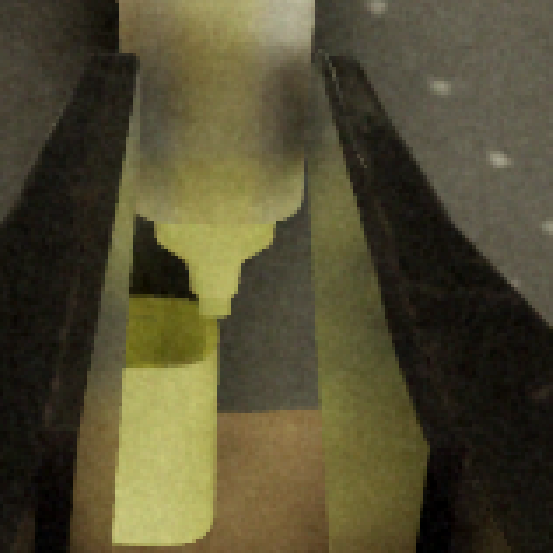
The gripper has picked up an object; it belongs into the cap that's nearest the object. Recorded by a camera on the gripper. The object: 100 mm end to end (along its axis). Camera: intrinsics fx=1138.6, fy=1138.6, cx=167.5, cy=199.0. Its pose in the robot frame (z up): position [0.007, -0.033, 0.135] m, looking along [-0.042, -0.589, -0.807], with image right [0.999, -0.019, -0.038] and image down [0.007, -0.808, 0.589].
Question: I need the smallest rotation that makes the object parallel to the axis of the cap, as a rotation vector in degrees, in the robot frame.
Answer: [-1, 0, 0]
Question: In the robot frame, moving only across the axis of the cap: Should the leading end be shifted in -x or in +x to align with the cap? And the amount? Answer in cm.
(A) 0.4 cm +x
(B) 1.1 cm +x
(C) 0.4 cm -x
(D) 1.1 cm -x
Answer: D
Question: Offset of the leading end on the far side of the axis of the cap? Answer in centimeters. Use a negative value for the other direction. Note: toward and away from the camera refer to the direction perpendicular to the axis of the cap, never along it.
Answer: 0.1
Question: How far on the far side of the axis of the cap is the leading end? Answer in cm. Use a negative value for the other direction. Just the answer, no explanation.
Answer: 0.1
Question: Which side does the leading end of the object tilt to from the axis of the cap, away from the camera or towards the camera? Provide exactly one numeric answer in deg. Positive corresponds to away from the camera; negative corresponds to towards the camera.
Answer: 1
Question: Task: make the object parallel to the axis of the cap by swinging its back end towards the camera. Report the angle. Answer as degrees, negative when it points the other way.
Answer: -1
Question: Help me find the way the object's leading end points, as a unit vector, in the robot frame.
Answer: [0.00, -1.00, -0.02]
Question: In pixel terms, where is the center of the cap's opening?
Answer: [138, 330]
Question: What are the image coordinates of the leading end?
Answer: [214, 313]
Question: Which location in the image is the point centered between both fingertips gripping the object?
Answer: [218, 48]
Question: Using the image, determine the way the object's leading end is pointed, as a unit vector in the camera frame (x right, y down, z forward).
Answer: [0.02, 0.79, 0.61]
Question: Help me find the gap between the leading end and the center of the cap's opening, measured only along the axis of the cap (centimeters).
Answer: 0.2 cm
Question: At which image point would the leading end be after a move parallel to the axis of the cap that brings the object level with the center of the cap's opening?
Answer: [214, 322]
